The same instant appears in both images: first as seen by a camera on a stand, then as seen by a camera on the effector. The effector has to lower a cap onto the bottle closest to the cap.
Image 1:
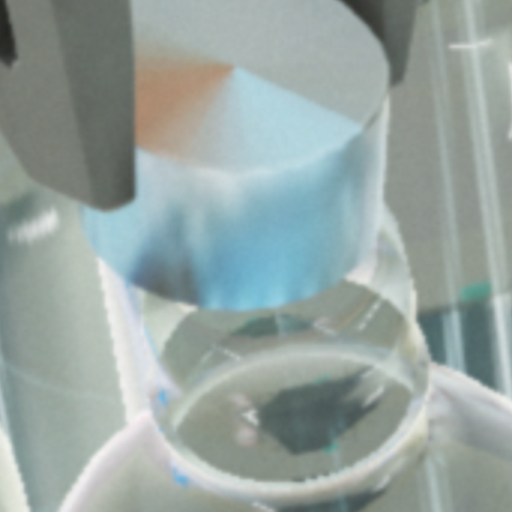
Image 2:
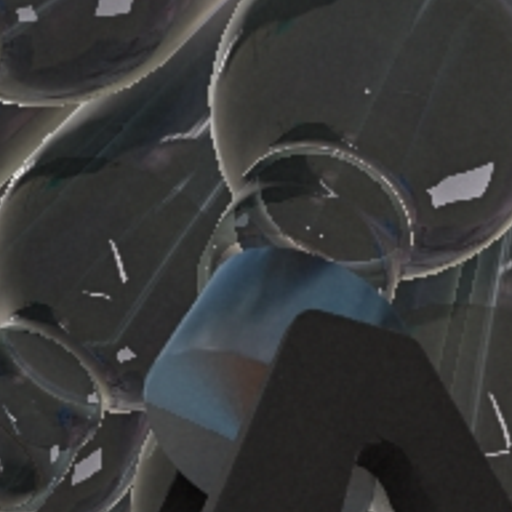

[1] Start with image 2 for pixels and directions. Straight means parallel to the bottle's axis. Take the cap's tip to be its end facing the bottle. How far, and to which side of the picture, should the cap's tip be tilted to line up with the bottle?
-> 3.4° to the left
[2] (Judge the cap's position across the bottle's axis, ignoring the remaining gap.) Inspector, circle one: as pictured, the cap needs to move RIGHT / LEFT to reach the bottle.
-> Left
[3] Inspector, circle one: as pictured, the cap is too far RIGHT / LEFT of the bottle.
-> Right
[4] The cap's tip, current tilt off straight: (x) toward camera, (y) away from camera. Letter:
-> x
